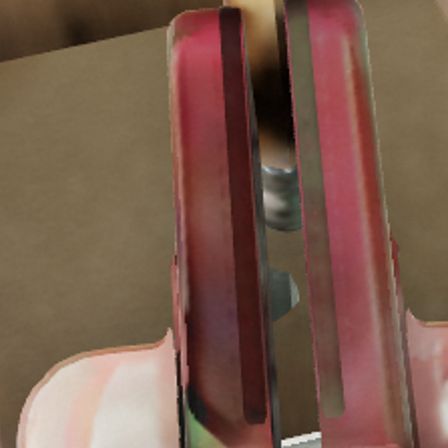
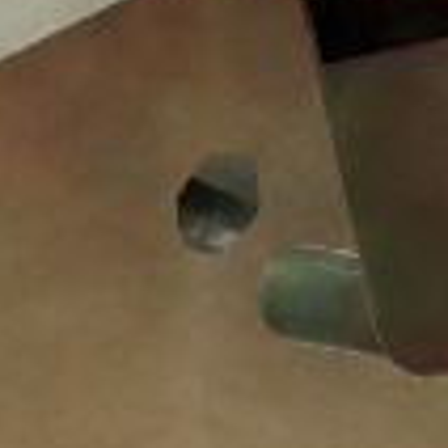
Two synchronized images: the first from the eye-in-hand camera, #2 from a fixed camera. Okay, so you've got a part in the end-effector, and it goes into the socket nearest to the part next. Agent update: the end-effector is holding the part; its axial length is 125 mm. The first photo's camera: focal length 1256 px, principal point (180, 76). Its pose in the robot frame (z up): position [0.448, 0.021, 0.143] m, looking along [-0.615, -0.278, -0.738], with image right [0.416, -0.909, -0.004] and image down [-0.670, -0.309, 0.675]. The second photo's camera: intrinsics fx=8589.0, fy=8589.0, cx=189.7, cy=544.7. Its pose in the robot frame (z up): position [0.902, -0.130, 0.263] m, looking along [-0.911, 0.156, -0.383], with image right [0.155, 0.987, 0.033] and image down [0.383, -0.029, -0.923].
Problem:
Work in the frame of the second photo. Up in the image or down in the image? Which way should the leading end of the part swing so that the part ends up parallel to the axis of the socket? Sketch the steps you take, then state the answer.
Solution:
Leading end at (289, 291)
10 mm back along its center line: (385, 309)
If it were straight, that would be at (384, 335)
The difference has a component of 24.5 px up in the image
At about 14.77 px/mm, that's 24.5 / 14.77 = 1.7 mm
Its tail end leans asin(1.7 / 10) = 10° that way, so its leading end points down in the image
So: Up

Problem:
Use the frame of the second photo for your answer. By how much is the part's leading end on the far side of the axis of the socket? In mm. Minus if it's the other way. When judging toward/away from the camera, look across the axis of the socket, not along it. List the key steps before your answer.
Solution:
The second photo: leading end at (289, 291), socket at (218, 203)
The first photo: leading end at (286, 208), socket at (264, 293)
Let g be the gap along the axis, d the offset away from the second photo's camera, and s the offset downward in the second photo
s ≈ 3.6 mm
In the second photo it looks 6.9 mm out along the axis: 0.7 g + 0.71 d = 6.9
In the first photo it looks 3.3 mm across the axis (right is positive): -0.85 d + 0.53 s = 3.3
Solving: g = 11.5 mm, d = -1.6 mm
So: -1.6

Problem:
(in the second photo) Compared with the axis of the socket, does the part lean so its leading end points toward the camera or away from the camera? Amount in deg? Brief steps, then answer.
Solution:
Leading end at (289, 291)
10 mm back along its center line: (385, 309)
If it were straight, that would be at (384, 335)
The difference has a component of 7.8 px toward the camera
At about 10.26 px/mm, that's 7.8 / 10.26 = 0.8 mm
Its tail end leans asin(0.8 / 10) = 5° that way, so its leading end points away from the camera
So: 5° away
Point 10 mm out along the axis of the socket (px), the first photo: (258, 235)
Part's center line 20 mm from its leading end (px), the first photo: (274, 99)
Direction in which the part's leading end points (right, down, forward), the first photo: [0.12, 0.60, 0.79]
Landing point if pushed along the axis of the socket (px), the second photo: (181, 243)
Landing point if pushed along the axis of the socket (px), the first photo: (292, 275)

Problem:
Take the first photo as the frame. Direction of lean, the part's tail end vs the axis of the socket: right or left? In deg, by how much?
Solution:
1° left

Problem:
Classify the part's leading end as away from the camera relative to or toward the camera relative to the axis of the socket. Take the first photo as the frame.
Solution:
Away

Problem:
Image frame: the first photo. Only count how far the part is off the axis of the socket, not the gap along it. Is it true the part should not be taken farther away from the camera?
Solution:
Yes

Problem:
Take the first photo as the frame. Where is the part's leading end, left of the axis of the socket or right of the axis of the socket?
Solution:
Right
